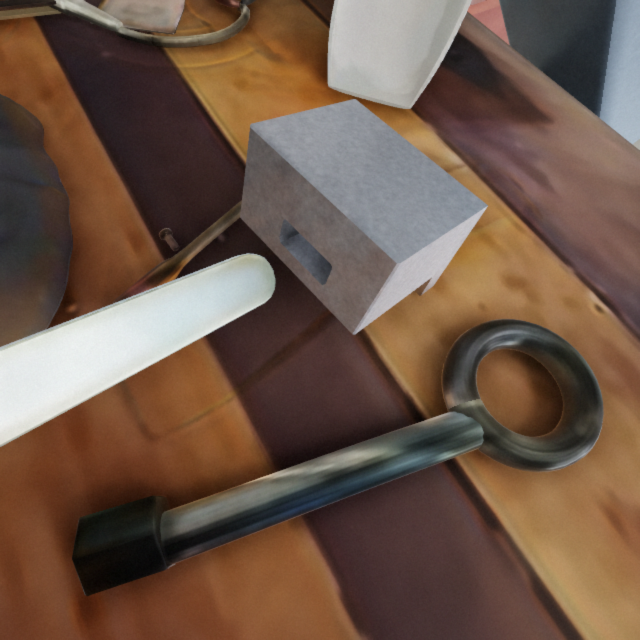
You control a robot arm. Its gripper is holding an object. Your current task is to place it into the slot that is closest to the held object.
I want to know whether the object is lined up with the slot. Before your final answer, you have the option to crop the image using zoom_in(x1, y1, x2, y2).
zoom_in(20, 170, 360, 510)
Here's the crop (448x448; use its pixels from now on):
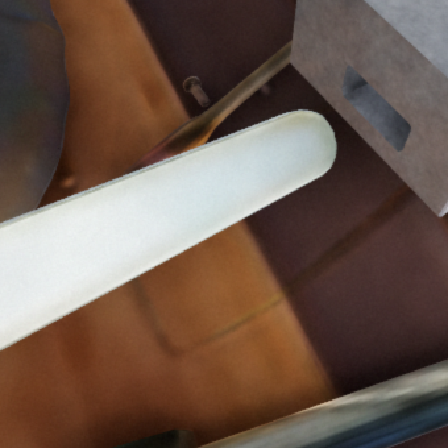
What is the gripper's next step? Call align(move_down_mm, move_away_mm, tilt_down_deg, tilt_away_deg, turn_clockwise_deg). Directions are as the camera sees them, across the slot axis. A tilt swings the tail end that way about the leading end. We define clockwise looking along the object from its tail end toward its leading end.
align(-0.2, -0.2, 2, 0, -39)
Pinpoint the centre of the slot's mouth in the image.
(374, 108)
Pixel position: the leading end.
(330, 132)
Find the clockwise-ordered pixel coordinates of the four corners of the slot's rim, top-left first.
(347, 62), (412, 127), (400, 154), (340, 93)
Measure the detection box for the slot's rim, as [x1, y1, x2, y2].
[340, 62, 412, 154]
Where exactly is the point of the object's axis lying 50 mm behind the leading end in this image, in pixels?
(66, 256)
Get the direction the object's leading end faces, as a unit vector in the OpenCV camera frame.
[0.72, -0.44, 0.54]
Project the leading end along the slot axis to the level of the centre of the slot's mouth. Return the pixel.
(374, 110)
